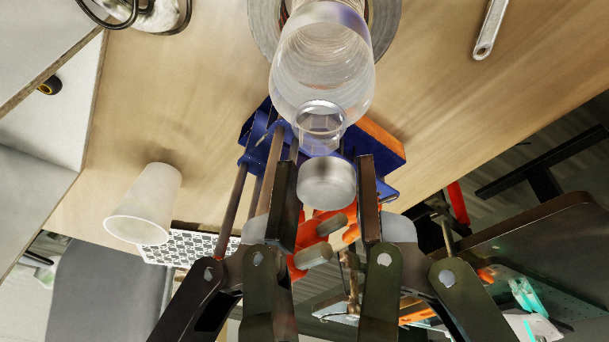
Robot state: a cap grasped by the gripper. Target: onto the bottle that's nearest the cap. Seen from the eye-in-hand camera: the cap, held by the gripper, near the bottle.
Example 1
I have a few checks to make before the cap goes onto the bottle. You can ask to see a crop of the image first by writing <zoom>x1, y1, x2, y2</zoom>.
<zoom>260, 70, 390, 200</zoom>
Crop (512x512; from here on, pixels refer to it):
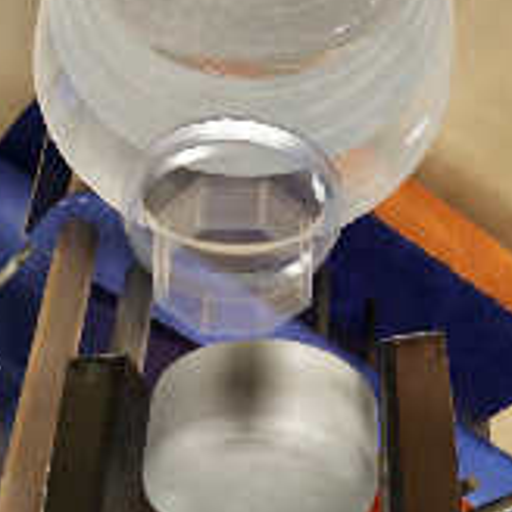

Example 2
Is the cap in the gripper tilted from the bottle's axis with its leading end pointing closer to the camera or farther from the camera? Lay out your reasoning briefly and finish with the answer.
Leading end at [263, 413]
10 mm back along its center line: [259, 485]
If it were straight, that would be at [262, 481]
The difference has a component of 3.8 px farther from the camera
At about 5.44 px/mm, that's 3.8 / 5.44 = 0.7 mm
Its back end leans asin(0.7 / 10) = 4° that way, so its leading end points closer to the camera
Final answer: closer

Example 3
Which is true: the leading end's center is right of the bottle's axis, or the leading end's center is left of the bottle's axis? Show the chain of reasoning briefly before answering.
Leading end at [263, 413], bottle at [233, 282]
Gap along the axis ≈ 22.4 mm
Pushed straight on, it lands at [266, 281]
Its miss has a component of 33.0 px right
Scale that way ≈ 7.8 px/mm
Offset = 33.0 / 7.8 = 4.2 mm
Final answer: right

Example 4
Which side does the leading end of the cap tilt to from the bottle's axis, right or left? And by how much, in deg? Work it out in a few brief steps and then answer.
Leading end at [263, 413]
10 mm back along its center line: [259, 485]
If it were straight, that would be at [262, 481]
The difference has a component of 3.1 px left
At about 9.08 px/mm, that's 3.1 / 9.08 = 0.3 mm
Its back end leans asin(0.3 / 10) = 2° that way, so its leading end points right
Final answer: 2 degrees right

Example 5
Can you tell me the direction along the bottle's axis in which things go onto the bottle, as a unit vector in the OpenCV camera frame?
[0.06, -0.75, 0.66]

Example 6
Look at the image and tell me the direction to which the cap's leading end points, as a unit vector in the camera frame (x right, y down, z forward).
[0.10, -0.79, 0.60]

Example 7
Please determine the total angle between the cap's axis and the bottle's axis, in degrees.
4
